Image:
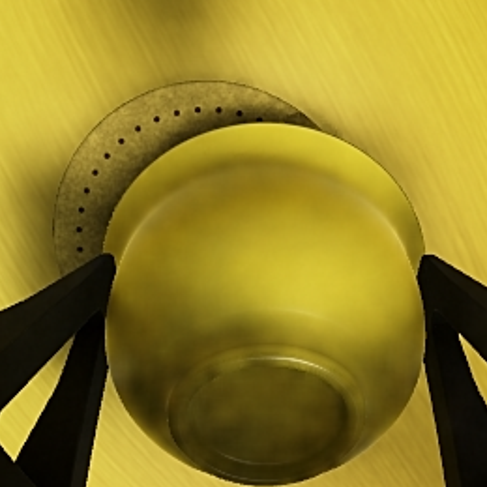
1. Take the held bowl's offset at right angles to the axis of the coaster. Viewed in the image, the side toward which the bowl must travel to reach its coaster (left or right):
Left
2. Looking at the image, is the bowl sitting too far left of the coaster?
No
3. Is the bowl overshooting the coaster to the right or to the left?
right
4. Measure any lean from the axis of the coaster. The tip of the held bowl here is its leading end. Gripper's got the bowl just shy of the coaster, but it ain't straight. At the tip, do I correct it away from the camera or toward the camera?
Away
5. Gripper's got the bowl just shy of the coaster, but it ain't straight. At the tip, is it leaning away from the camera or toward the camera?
Toward
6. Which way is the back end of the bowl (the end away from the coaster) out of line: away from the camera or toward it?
Away from the camera
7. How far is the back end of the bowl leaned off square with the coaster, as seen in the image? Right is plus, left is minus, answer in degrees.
-9°
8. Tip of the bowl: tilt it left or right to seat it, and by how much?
Left by 9°
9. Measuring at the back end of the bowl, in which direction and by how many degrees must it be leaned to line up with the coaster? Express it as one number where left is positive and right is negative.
-9°
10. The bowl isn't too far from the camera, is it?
Yes, it is.
